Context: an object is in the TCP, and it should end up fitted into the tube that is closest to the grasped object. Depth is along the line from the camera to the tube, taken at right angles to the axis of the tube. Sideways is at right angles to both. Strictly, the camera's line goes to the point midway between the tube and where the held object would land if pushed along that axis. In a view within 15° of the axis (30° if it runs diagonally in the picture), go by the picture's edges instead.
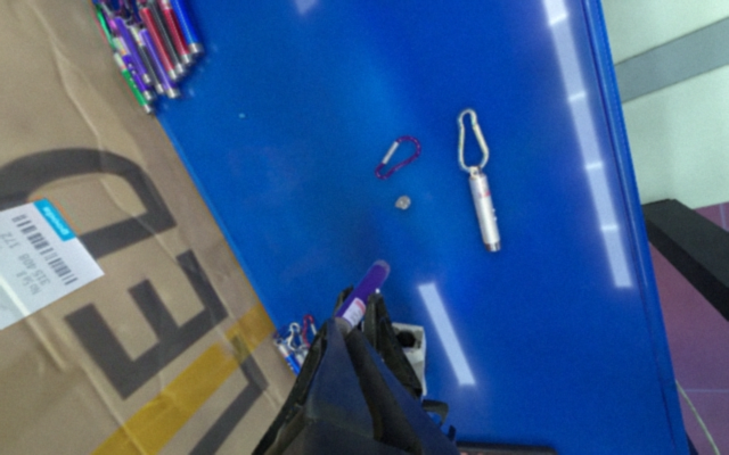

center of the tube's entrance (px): [341, 326]
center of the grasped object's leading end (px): [338, 329]
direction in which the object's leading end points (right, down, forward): [-0.05, -0.44, 0.90]
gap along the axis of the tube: 2 mm
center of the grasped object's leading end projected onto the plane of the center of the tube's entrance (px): [340, 326]

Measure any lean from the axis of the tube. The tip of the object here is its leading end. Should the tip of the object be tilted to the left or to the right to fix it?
The tip should be tilted to the right.

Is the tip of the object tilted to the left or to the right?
The tip is tilted to the left.
